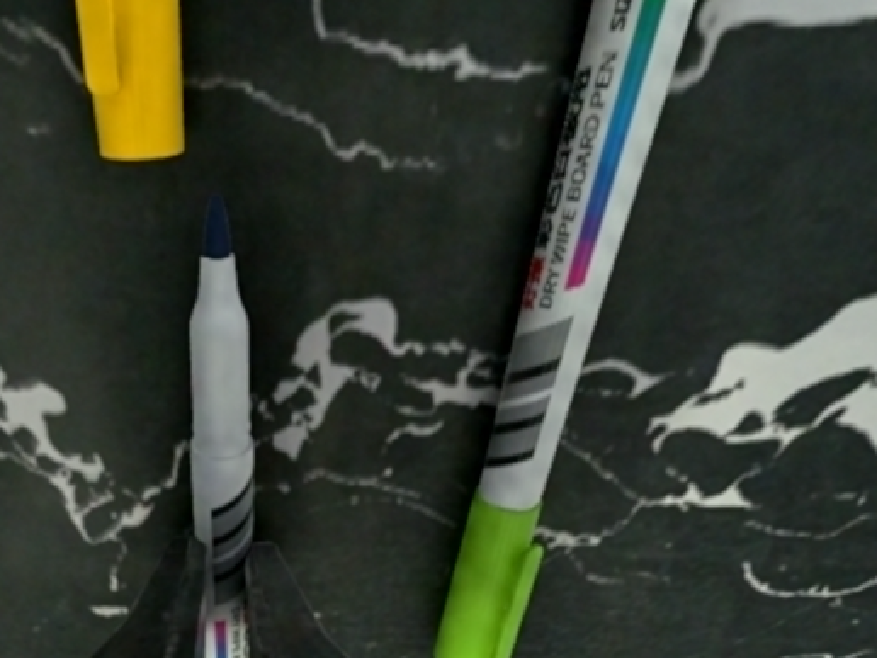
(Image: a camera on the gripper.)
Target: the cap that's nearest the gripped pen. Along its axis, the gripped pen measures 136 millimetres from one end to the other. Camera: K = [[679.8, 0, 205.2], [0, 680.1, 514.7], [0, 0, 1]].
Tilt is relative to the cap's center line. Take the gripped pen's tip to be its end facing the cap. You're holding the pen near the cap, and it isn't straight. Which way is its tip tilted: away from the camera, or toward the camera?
toward
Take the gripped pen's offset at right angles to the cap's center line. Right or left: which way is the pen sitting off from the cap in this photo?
right
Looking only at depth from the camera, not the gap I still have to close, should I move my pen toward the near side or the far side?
Toward the far side.
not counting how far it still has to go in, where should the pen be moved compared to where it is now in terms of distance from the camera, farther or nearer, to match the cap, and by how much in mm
farther, 9.5 mm
